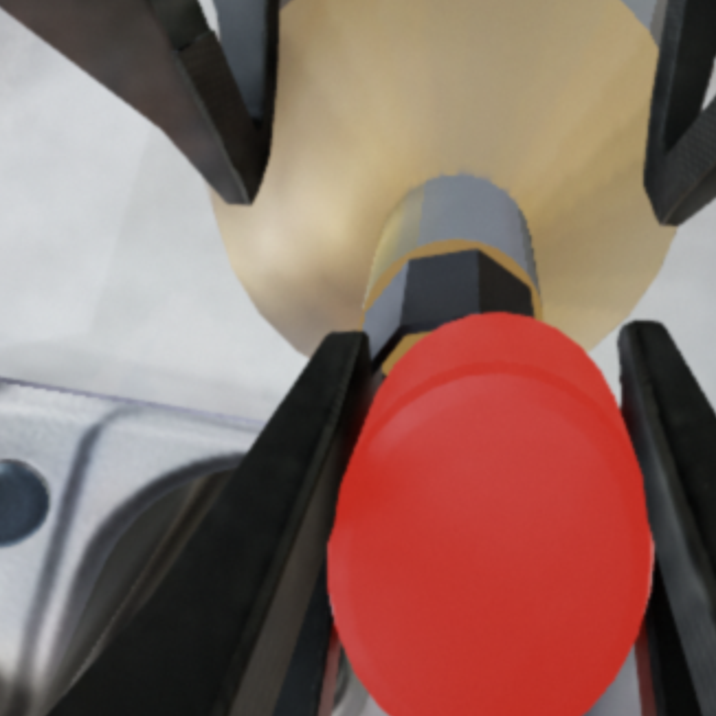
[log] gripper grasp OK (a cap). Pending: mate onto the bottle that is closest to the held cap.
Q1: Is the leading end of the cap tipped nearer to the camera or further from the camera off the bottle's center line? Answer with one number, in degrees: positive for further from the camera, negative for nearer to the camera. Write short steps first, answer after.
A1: Leading end at [494, 453]
20 mm back along its center line: [491, 558]
If it were straight, that would be at [502, 621]
The difference has a component of 56.2 px nearer to the camera
At about 10.13 px/mm, that's 56.2 / 10.13 = 5.5 mm
Its rear end leans asin(5.5 / 20) = 16° that way, so its leading end points further from the camera
Answer: 16
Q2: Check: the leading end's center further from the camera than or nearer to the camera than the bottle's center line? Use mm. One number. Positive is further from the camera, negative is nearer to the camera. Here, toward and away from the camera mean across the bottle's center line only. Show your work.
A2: Leading end at [494, 453], bottle at [450, 411]
Gap along the axis ≈ 6.7 mm
Pushed straight on, it lands at [491, 411]
Its miss has a component of 3.3 px further from the camera
Scale that way ≈ 7.47 px/mm
Offset = 3.3 / 7.47 = 0.4 mm
Answer: 0.4
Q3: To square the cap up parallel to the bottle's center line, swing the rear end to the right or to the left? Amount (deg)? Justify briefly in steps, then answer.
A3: Leading end at [494, 453]
20 mm back along its center line: [491, 558]
If it were straight, that would be at [502, 621]
The difference has a component of 9.7 px to the left
At about 10.61 px/mm, that's 9.7 / 10.61 = 0.9 mm
Its rear end leans asin(0.9 / 20) = 3° that way, so its leading end points to the right
Answer: 3° right
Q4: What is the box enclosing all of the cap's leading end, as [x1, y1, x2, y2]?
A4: [363, 309, 623, 609]
